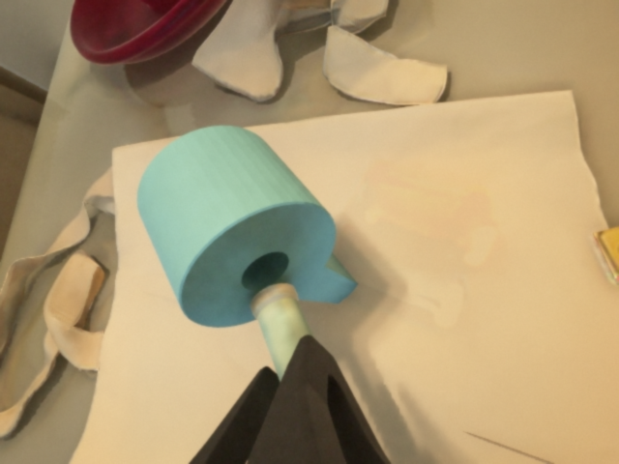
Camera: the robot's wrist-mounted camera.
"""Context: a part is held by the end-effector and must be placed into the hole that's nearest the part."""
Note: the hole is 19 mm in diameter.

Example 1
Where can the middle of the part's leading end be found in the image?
(271, 295)

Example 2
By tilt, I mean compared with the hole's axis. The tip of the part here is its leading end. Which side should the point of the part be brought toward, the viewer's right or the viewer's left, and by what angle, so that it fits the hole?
The viewer's left, 9°

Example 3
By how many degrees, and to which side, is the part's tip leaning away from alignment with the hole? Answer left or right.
9 degrees, right

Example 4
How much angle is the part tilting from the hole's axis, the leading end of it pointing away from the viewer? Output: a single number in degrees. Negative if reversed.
-2

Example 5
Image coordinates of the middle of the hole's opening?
(265, 271)

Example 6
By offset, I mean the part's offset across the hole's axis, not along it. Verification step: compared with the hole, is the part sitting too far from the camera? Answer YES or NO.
YES

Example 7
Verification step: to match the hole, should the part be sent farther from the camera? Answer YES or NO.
NO

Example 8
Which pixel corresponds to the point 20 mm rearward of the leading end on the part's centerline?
(291, 343)

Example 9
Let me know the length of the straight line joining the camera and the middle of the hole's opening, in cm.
13.6 cm

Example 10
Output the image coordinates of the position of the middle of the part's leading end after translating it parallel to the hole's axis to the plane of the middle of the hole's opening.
(268, 290)

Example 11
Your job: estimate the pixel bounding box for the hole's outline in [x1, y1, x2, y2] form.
[241, 251, 288, 289]

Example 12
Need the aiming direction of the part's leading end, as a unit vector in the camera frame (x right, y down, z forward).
[-0.39, -0.75, 0.54]

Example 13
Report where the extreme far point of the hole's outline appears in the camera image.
(272, 283)

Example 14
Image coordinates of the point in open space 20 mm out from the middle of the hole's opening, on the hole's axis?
(293, 314)
